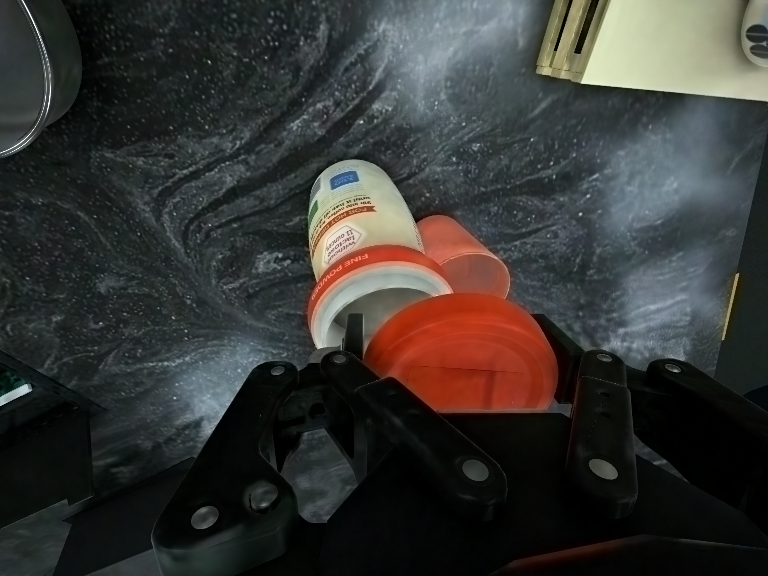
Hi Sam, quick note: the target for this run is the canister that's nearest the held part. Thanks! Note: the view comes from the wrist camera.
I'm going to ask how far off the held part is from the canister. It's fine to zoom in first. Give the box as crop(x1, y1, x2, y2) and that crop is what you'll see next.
crop(220, 140, 570, 490)
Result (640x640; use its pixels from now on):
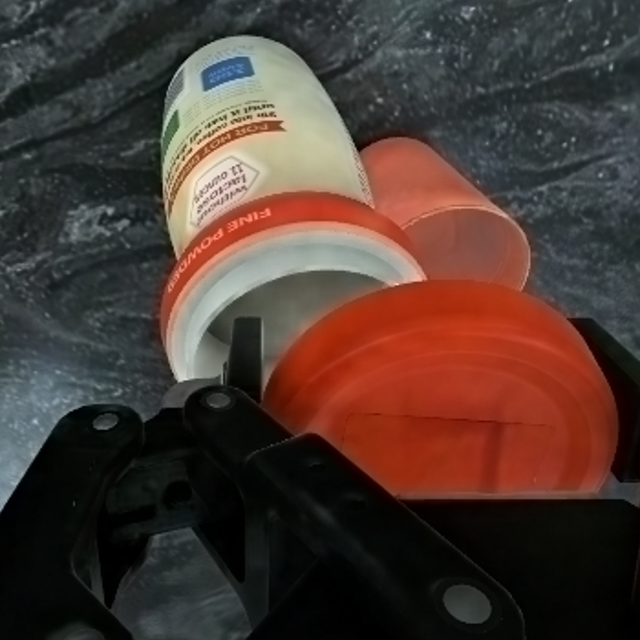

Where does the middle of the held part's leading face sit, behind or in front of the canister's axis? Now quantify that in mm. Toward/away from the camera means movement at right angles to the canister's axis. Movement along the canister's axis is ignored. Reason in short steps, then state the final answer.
Leading end at (427,420), canister at (310,364)
Gap along the axis ≈ 30.6 mm
Pushed straight on, it lands at (388,330)
Its miss has a component of 7.7 px toward the viewer
Scale that way ≈ 2.75 px/mm
Offset = 7.7 / 2.75 = 2.8 mm
Answer: in front, 2.8 mm

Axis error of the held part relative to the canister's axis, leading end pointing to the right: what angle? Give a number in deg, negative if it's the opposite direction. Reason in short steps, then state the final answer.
Leading end at (427,420)
10 mm back along its center line: (436,455)
If it were straight, that would be at (442,457)
The difference has a component of 5.6 px to the left
At about 4.82 px/mm, that's 5.6 / 4.82 = 1.2 mm
Its tail end leans asin(1.2 / 10) = 7° that way, so its leading end points to the right
Answer: 7

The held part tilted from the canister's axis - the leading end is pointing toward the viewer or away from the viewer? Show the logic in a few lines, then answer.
Leading end at (427,420)
10 mm back along its center line: (436,455)
If it were straight, that would be at (442,457)
The difference has a component of 3.6 px toward the viewer
At about 2.85 px/mm, that's 3.6 / 2.85 = 1.3 mm
Its tail end leans asin(1.3 / 10) = 7° that way, so its leading end points away from the viewer
Answer: away
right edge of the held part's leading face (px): (598,379)
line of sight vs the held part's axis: 45 degrees
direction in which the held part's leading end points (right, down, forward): [-0.03, -0.52, 0.86]
